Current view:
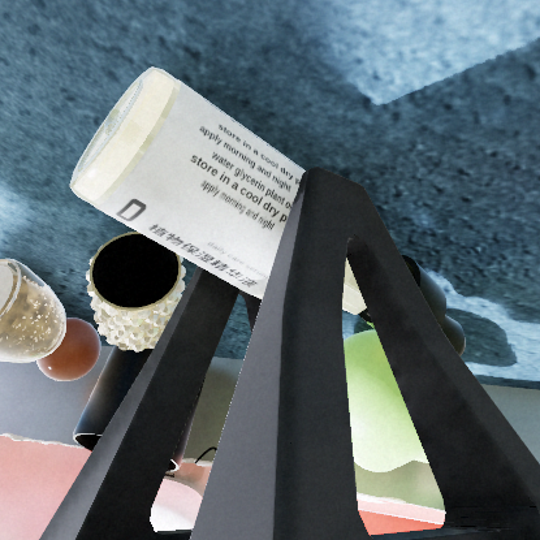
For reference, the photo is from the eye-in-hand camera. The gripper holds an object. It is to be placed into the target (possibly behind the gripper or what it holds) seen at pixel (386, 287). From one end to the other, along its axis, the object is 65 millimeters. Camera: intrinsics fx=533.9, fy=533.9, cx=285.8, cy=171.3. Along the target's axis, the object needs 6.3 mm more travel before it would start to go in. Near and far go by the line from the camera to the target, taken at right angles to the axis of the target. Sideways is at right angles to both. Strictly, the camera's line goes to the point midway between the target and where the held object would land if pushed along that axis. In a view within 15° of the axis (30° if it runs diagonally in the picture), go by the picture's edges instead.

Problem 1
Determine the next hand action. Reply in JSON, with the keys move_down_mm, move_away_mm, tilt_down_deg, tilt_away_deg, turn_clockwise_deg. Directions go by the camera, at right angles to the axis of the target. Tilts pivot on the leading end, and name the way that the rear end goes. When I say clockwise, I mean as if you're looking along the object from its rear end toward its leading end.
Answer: {"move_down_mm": -3.4, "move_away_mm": 0.4, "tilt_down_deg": -7, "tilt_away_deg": -5, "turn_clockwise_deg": 0}
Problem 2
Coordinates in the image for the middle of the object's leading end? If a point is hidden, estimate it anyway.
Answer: (361, 285)
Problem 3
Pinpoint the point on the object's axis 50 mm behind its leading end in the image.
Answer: (177, 168)
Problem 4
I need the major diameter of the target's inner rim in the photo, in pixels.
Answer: 66 px
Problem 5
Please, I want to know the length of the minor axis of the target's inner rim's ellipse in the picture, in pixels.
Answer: 47 px
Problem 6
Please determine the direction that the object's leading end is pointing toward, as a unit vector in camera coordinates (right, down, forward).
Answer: [0.75, 0.53, 0.39]
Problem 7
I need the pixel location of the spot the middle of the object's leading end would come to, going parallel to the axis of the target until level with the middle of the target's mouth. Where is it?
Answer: (377, 299)
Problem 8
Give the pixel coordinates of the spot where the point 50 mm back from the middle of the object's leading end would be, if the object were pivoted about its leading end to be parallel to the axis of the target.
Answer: (204, 146)
